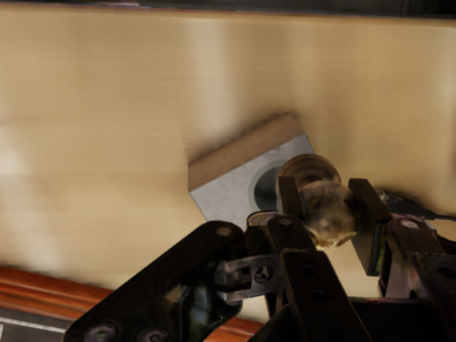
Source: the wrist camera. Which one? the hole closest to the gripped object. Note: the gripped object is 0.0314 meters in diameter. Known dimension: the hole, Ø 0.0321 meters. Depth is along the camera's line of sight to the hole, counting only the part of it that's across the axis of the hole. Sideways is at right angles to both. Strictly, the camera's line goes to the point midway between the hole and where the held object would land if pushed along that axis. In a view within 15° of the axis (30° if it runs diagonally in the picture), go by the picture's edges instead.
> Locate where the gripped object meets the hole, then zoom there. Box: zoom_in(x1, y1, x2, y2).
zoom_in(180, 40, 440, 300)
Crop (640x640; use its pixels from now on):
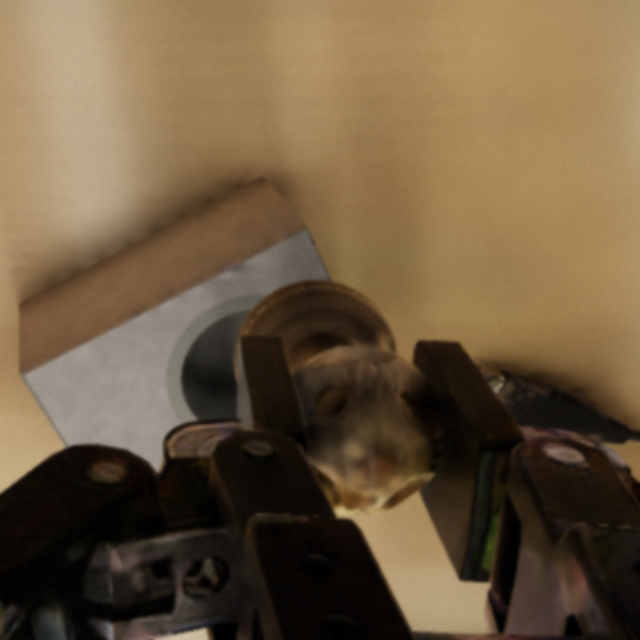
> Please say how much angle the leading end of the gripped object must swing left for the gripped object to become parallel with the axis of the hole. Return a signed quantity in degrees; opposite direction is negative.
1
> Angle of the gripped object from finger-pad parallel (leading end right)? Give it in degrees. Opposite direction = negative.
0
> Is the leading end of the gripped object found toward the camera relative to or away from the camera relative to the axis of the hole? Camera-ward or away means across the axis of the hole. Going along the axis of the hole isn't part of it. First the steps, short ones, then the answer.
Leading end at (313, 358), hole at (250, 375)
Gap along the axis ≈ 26.1 mm
Pushed straight in, it lands at (281, 308)
Its miss has a component of 44.4 px toward the camera
Scale that way ≈ 3.97 px/mm
Offset = 44.4 / 3.97 = 11.2 mm
=> toward
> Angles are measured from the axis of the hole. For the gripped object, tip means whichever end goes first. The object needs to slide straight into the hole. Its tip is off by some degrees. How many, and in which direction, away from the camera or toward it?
13 degrees, away from the camera.
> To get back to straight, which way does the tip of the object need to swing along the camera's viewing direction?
Toward the camera
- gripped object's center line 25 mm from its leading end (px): (334, 393)
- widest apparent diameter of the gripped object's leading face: 161 px
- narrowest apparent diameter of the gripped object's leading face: 153 px
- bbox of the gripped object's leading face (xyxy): [233, 279, 393, 434]
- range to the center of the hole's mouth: 23.2 cm
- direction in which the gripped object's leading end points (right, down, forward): [0.04, -0.21, 0.98]
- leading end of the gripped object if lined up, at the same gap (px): (278, 431)
